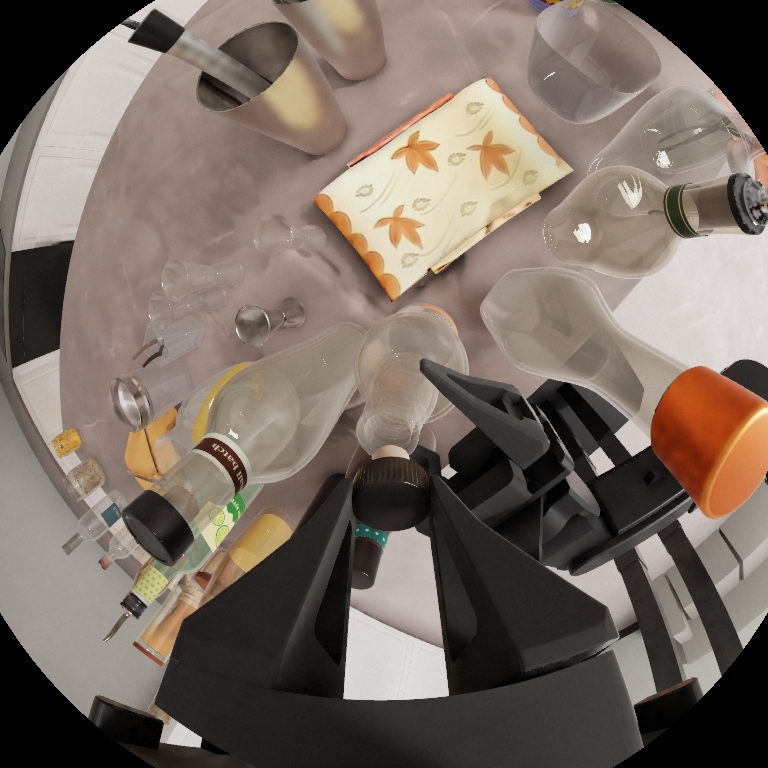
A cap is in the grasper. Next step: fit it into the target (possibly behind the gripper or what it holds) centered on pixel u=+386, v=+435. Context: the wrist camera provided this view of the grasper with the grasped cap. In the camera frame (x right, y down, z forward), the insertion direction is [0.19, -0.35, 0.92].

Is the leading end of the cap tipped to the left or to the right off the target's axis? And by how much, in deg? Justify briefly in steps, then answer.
Leading end at (390,458)
20 mm back along its center line: (391,493)
If it were straight, that would be at (380,489)
The difference has a component of 11.6 px to the right
At about 2.8 px/mm, that's 11.6 / 2.8 = 4.1 mm
Its tail end leans asin(4.1 / 20) = 12° that way, so its leading end points to the left
So: 12° left
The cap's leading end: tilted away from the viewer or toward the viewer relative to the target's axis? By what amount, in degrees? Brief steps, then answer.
Leading end at (390,458)
20 mm back along its center line: (391,493)
If it were straight, that would be at (380,489)
The difference has a component of 1.7 px away from the viewer
At about 2.05 px/mm, that's 1.7 / 2.05 = 0.8 mm
Its tail end leans asin(0.8 / 20) = 2° that way, so its leading end points toward the viewer
So: 2° toward
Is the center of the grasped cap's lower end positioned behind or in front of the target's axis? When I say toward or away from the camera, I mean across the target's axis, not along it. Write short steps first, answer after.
Leading end at (390,458), target at (386,435)
Gap along the axis ≈ 19.2 mm
Pushed straight in, it lands at (397,435)
Its miss has a component of 3.7 px toward the viewer
Scale that way ≈ 1.83 px/mm
Offset = 3.7 / 1.83 = 2.0 mm
So: In front
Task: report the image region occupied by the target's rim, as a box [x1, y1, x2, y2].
[362, 413, 410, 455]
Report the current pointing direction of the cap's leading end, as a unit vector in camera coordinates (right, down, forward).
[0.00, -0.44, 0.90]
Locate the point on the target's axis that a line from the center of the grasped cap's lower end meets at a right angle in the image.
(377,458)
